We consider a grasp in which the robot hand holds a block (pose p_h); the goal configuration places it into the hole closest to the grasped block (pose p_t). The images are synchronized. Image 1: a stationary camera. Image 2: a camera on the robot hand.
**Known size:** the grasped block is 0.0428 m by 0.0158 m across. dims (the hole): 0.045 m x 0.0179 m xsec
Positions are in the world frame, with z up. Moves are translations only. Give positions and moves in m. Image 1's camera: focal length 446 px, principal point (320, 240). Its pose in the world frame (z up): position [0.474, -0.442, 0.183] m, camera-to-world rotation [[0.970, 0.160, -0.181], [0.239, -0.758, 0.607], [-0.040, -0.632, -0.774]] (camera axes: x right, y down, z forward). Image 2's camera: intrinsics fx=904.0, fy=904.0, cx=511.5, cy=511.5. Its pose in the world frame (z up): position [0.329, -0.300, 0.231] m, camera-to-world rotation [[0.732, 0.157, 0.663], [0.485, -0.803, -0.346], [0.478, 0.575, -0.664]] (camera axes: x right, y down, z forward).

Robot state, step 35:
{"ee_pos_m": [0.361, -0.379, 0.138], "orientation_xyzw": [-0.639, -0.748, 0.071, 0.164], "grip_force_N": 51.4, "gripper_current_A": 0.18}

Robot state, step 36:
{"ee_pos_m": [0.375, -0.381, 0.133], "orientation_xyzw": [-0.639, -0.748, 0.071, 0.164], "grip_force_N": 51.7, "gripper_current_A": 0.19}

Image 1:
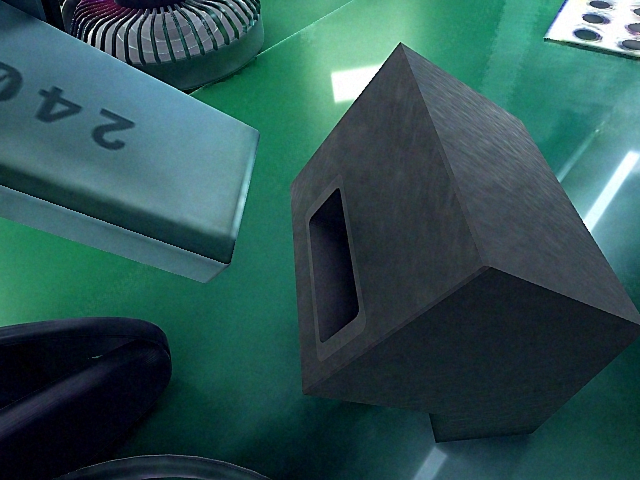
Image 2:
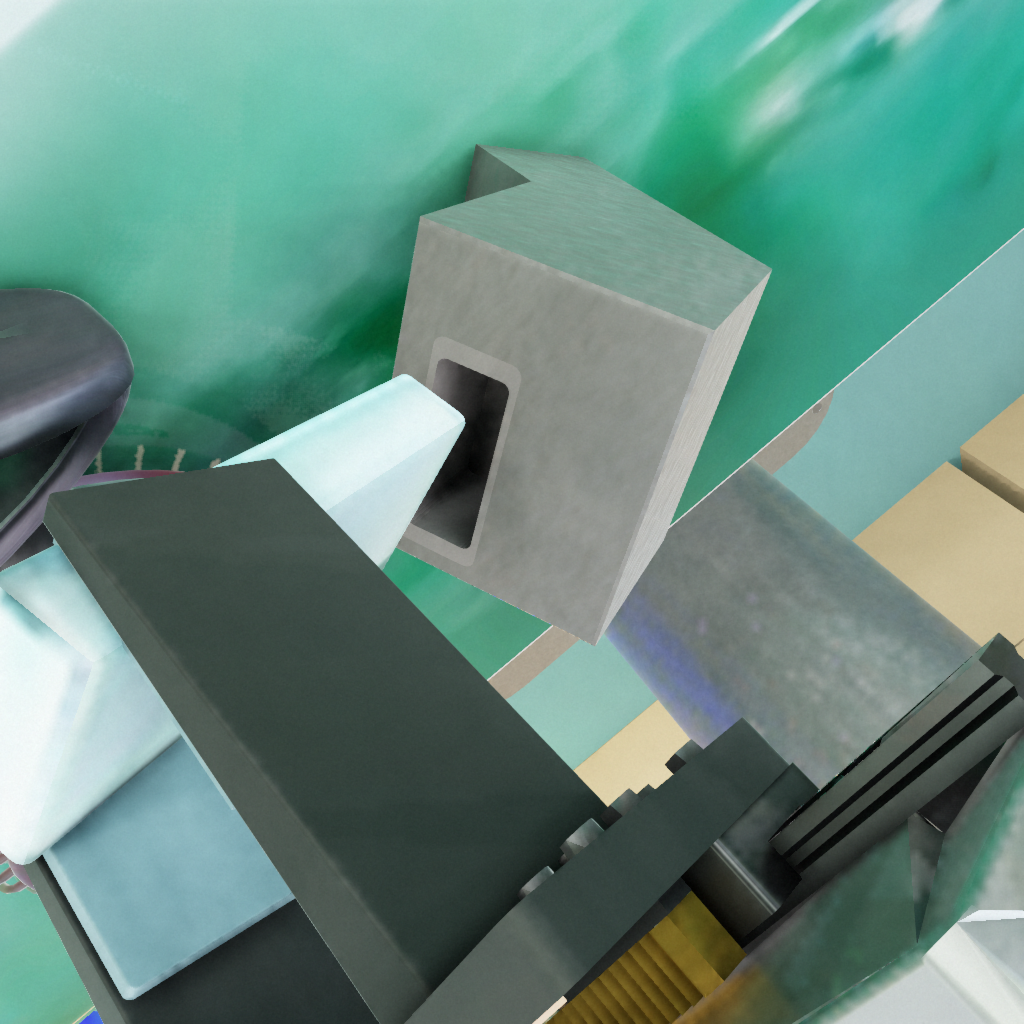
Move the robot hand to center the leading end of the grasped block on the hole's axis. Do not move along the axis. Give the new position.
[0.378, -0.389, 0.133]
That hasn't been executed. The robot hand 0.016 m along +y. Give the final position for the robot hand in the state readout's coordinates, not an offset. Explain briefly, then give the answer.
Now at [0.375, -0.381, 0.133]
Move by [0.000, 0.016, 0.000]
x: 0.375 + 0.000 = 0.375
y: -0.381 + 0.016 = -0.365
z: 0.133 + 0.000 = 0.133
Final answer: [0.375, -0.365, 0.133]
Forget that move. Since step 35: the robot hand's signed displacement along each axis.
[0.014, -0.002, -0.005]
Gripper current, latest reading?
0.19 A
